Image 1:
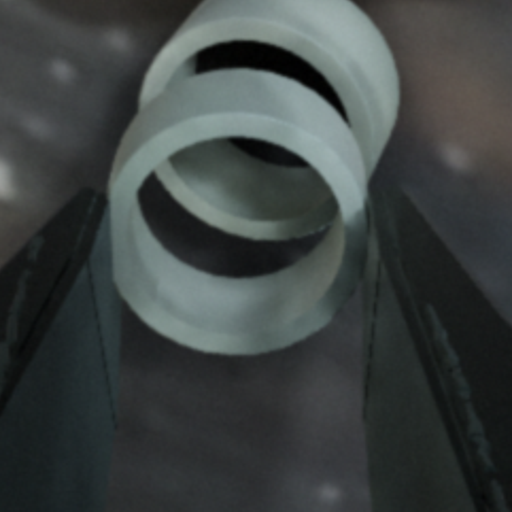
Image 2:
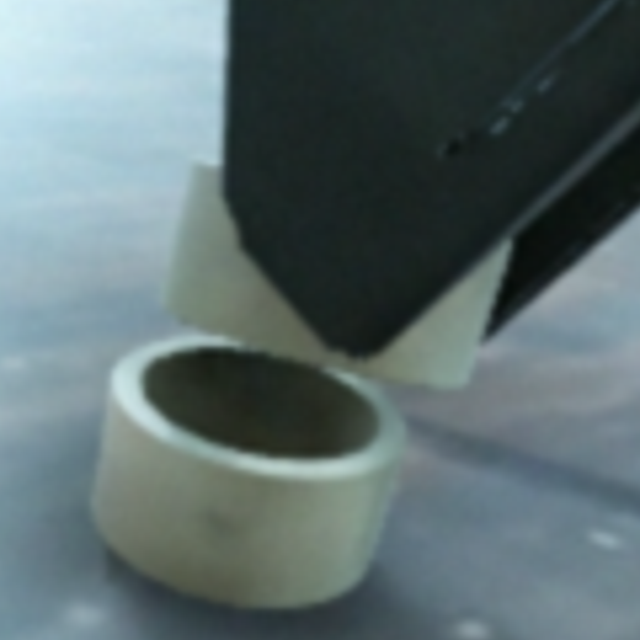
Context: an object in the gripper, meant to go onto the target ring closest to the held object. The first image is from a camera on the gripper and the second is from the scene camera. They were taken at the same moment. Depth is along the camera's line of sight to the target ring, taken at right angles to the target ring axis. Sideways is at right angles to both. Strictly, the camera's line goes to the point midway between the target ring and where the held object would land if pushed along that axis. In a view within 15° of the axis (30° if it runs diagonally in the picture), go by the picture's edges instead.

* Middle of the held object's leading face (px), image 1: [239, 185]
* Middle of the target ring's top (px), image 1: [253, 132]
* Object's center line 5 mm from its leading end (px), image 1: [237, 211]
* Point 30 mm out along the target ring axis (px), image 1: [137, 315]
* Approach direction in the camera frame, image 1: [0.24, -0.36, 0.90]
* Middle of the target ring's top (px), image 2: [261, 399]
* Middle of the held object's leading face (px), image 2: [310, 343]
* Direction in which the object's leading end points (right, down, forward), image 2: [-0.24, 0.92, 0.30]
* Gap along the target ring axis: 5.1 mm
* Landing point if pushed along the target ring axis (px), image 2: [293, 411]
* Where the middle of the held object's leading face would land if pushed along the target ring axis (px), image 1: [256, 158]
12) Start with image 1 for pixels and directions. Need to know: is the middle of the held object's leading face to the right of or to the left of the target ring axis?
Right
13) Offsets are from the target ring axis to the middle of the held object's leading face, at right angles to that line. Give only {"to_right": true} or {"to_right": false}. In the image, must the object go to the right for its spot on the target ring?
{"to_right": false}
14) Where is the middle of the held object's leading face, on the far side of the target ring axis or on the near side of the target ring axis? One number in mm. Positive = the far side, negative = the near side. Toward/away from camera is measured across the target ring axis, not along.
2.1
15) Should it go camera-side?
Yes.
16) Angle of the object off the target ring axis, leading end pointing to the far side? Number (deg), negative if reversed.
10
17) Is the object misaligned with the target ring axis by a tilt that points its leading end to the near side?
No
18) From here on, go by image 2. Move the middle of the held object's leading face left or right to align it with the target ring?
Left
